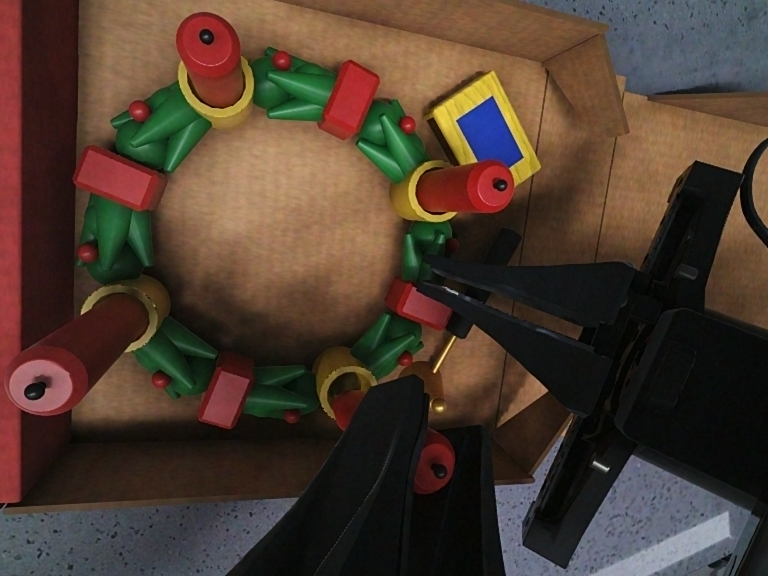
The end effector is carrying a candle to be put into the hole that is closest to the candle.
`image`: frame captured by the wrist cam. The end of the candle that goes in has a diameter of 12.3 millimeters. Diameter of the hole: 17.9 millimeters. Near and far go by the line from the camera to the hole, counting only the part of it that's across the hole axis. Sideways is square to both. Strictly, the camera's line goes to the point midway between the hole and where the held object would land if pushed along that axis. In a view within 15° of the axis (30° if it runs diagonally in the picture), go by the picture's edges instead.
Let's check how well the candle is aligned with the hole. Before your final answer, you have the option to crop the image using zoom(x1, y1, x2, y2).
zoom(290, 330, 390, 430)
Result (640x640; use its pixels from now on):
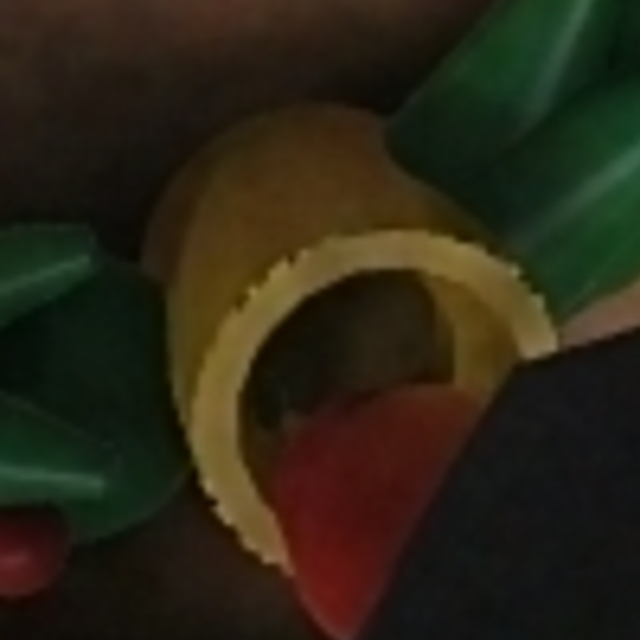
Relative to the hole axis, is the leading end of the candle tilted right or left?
left
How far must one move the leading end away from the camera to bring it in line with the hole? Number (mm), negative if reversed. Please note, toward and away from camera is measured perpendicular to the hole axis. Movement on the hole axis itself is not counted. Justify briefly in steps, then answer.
Leading end at (362, 482), hole at (384, 410)
Gap along the axis ≈ 3.7 mm
Pushed straight in, it lands at (350, 459)
Its miss has a component of 26.8 px farther from the camera
Scale that way ≈ 14.68 px/mm
Offset = 26.8 / 14.68 = 1.8 mm
Final answer: -1.8
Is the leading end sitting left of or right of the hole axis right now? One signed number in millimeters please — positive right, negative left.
-3.2
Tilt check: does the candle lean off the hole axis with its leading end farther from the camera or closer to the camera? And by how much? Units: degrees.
5 deg farther
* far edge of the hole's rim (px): (445, 531)
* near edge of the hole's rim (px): (321, 286)
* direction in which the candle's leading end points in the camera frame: [-0.39, 0.00, 0.92]
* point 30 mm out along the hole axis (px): (497, 622)
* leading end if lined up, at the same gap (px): (396, 432)
